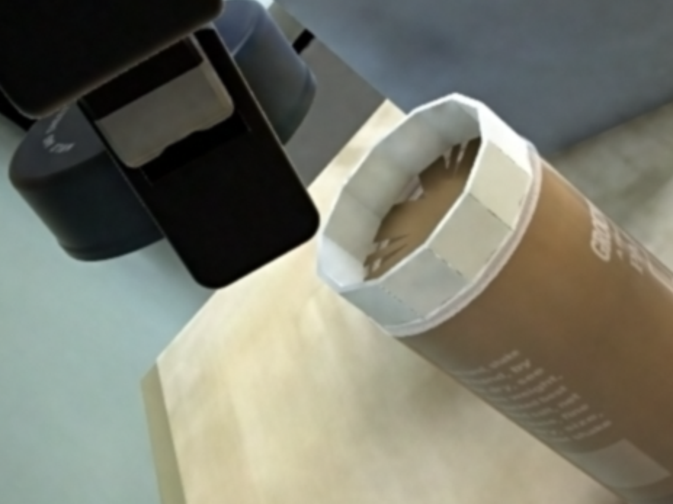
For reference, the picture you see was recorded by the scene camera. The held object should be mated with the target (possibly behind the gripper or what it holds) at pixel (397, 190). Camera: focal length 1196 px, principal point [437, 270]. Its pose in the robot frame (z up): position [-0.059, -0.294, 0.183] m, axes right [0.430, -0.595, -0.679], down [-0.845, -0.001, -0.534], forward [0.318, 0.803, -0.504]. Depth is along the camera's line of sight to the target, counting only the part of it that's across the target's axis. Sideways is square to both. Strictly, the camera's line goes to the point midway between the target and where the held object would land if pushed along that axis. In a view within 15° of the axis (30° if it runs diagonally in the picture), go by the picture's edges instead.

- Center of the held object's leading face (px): [188, 159]
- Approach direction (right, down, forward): [0.68, 0.53, 0.50]
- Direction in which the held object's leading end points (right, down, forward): [0.48, 0.72, 0.50]
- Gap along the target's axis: 36.4 mm
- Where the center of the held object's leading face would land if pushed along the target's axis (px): [341, 272]

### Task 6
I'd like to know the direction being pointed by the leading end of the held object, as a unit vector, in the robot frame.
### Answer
[-0.25, 0.11, -0.96]

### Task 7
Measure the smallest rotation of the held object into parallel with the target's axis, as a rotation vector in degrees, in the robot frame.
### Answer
[-7, -14, 0]

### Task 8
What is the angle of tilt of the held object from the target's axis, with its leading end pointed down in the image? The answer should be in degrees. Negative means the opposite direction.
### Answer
16

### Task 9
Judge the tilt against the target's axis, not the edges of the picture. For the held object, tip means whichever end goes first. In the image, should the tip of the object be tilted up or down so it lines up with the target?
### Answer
up

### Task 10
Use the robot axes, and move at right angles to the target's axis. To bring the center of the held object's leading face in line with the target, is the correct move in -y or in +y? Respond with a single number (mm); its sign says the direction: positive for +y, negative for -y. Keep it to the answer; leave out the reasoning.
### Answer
-4.5

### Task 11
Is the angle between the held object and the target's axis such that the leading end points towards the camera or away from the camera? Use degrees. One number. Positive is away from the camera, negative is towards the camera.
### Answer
1

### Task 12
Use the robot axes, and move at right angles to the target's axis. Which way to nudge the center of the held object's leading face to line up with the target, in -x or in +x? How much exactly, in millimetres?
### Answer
+x, 18.3 mm
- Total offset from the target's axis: 18.8 mm
